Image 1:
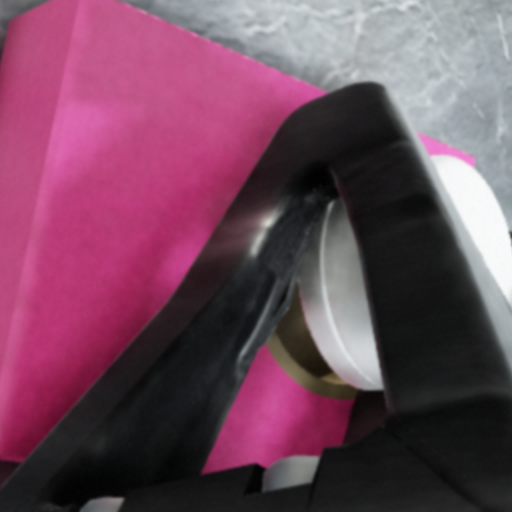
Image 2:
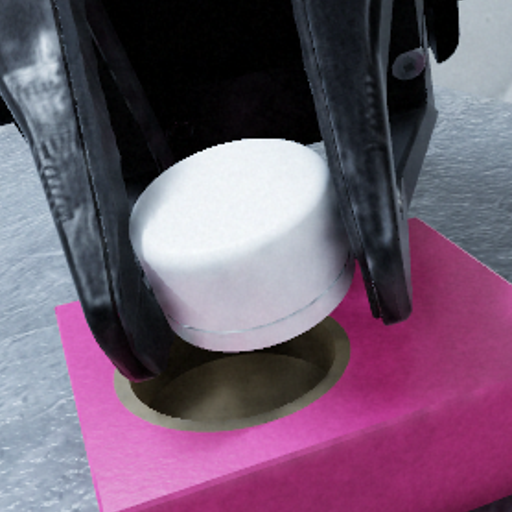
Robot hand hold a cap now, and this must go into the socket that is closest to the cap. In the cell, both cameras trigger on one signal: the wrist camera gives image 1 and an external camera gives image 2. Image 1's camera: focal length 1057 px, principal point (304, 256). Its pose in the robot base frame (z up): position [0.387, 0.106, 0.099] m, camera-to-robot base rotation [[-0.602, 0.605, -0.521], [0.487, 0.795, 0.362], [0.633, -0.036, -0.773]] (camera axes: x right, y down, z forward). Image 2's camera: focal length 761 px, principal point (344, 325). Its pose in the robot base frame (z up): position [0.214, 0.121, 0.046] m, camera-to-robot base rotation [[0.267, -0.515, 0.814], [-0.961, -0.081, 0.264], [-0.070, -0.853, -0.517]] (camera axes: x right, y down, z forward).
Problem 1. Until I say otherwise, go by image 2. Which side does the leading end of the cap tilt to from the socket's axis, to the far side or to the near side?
Far side

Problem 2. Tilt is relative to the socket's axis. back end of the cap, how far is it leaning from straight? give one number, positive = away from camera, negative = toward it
-11.1°

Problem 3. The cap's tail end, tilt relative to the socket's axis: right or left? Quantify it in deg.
Left, 9.8°

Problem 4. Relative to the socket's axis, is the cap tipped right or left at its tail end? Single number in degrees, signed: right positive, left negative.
-9.8

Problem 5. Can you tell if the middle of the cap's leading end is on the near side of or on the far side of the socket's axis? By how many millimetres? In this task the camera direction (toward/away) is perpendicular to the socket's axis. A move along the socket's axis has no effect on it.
Far side, 3.6 mm

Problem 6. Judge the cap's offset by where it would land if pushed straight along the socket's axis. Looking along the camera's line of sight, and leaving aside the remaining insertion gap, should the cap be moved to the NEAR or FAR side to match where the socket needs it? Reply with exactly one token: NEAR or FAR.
NEAR

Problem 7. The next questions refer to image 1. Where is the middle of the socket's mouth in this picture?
(348, 276)

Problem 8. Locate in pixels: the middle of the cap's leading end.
(362, 280)

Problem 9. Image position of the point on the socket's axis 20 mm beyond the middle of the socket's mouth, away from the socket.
(448, 273)

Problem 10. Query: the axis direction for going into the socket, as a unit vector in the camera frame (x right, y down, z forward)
[-0.63, 0.04, 0.77]

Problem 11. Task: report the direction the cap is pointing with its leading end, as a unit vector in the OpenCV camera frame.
[-0.79, 0.13, 0.59]

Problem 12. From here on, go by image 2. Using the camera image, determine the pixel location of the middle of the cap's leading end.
(259, 280)

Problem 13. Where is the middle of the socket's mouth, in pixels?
(233, 356)

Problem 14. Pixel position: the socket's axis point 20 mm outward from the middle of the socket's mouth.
(212, 237)

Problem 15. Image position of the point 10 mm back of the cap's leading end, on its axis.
(240, 228)

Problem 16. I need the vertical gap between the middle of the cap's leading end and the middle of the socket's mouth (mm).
10.4 mm

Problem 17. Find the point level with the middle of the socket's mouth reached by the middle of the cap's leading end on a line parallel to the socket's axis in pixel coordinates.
(267, 338)

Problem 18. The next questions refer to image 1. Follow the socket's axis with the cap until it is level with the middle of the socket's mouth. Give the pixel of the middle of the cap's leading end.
(314, 281)

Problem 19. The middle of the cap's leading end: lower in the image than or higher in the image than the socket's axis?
Lower

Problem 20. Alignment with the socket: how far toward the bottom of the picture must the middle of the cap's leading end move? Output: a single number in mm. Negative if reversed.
-0.6
